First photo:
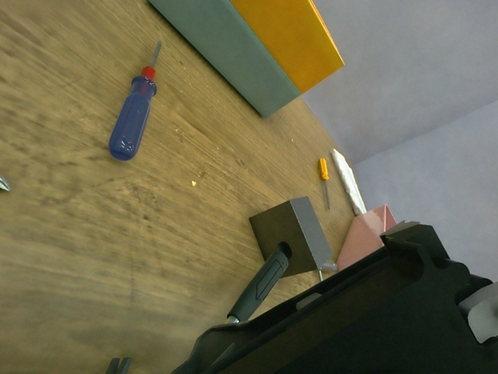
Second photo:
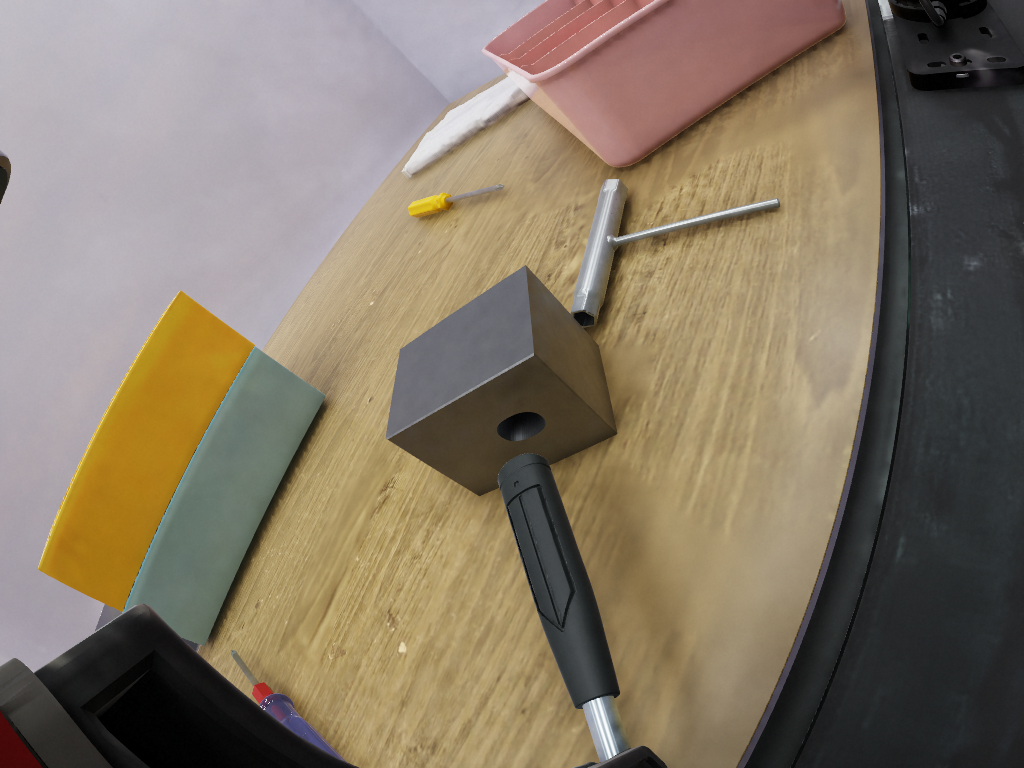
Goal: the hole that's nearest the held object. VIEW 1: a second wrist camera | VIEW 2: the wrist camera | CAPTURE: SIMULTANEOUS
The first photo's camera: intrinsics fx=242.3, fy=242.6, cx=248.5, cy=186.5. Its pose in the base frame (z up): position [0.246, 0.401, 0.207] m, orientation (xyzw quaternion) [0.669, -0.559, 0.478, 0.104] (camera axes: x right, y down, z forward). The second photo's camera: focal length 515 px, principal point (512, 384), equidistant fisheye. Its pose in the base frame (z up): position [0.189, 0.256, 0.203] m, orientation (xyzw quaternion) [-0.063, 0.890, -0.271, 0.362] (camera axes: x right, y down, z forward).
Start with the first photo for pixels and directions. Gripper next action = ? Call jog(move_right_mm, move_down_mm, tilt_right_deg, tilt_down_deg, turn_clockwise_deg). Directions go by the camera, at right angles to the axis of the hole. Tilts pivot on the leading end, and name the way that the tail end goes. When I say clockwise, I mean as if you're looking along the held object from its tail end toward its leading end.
jog(-6.7, -0.6, -4, -12, 0)
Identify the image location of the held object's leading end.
(280, 258)
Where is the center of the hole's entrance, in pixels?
(284, 250)
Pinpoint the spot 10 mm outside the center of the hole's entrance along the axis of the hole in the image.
(280, 253)
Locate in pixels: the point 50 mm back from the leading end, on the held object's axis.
(256, 290)
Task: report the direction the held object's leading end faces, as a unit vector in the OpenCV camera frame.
[0.49, -0.25, 0.84]
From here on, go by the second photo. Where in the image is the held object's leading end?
(521, 467)
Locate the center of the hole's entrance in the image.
(521, 427)
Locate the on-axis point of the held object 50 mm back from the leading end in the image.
(562, 596)
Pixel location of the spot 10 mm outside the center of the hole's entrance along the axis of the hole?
(522, 448)
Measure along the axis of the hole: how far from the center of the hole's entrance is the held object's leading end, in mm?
22.9 mm
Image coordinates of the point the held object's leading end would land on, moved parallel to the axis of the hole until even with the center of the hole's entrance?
(519, 415)
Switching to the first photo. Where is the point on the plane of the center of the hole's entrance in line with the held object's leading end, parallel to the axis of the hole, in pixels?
(290, 252)
